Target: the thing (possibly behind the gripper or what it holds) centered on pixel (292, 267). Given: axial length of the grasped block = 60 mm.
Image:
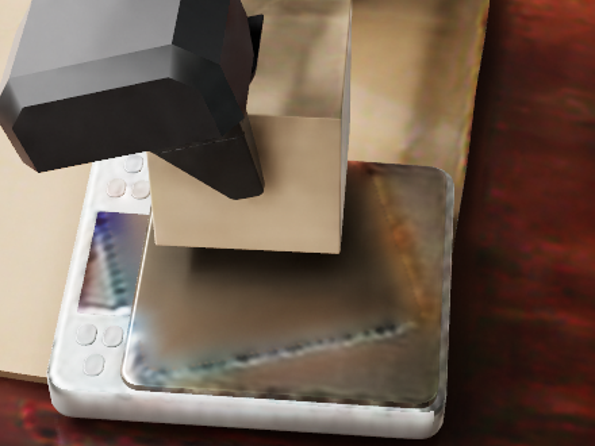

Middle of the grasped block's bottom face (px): (256, 185)
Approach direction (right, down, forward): [-0.09, 0.63, 0.77]
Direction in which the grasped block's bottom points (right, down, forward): [-0.07, 0.69, 0.72]
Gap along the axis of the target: 10.5 mm
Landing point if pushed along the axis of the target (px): (256, 205)
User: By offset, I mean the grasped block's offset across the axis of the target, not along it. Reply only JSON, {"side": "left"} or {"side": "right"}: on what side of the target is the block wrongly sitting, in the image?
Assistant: {"side": "left"}
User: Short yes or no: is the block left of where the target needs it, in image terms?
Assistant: Yes
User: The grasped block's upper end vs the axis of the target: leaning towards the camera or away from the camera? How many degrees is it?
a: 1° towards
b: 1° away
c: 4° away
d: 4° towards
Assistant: c
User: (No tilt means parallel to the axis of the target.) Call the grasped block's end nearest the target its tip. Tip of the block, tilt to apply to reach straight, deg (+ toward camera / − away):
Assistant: -4°
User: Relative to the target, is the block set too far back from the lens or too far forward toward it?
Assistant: Too far back from the lens, 26.9 mm.
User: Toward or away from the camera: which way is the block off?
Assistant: Away from the camera
